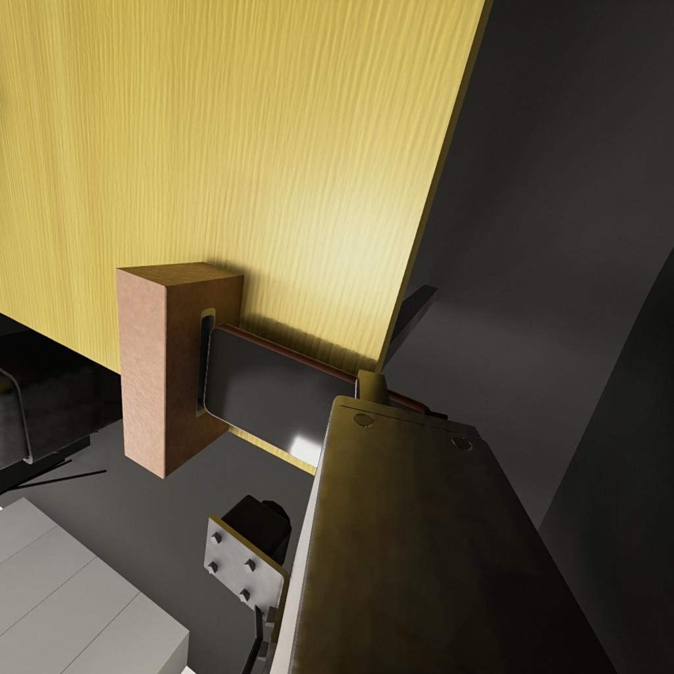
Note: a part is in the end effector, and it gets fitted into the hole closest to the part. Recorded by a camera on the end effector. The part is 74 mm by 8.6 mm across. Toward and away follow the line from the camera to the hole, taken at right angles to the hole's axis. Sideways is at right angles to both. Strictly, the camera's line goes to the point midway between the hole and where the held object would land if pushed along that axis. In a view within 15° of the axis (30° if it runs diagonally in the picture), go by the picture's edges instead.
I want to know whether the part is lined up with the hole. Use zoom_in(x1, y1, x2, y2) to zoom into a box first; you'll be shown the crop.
zoom_in(180, 260, 370, 450)
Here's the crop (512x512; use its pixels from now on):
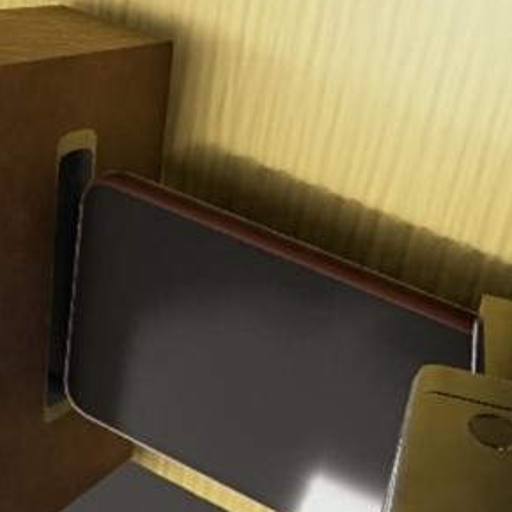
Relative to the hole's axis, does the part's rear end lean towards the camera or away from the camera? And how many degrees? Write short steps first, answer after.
Leading end at [80, 287]
50 mm back along its center line: [235, 358]
If it were straight, that would be at [233, 356]
The difference has a component of 3.0 px away from the camera
At about 1.7 px/mm, that's 3.0 / 1.7 = 1.8 mm
Its rear end leans asin(1.8 / 50) = 2° that way, so its leading end points towards the camera
Final answer: 2° away
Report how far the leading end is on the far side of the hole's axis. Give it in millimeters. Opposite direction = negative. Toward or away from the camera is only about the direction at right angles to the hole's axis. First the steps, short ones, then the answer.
Leading end at [80, 287], hole at [69, 283]
Gap along the axis ≈ 2.0 mm
Pushed straight in, it lands at [74, 285]
Its miss has a component of 6.0 px away from the camera
Scale that way ≈ 2.31 px/mm
Offset = 6.0 / 2.31 = 2.6 mm
Final answer: 2.6
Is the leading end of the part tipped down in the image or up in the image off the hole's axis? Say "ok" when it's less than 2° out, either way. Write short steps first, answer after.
Leading end at [80, 287]
50 mm back along its center line: [235, 358]
If it were straight, that would be at [233, 356]
The difference has a component of 0.9 px down in the image
At about 4.05 px/mm, that's 0.9 / 4.05 = 0.2 mm
Its rear end leans asin(0.2 / 50) = 0° that way
Final answer: ok
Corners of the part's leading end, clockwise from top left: [79, 180], [101, 173], [80, 381], [60, 394]
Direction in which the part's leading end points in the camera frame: [-0.90, -0.34, 0.27]
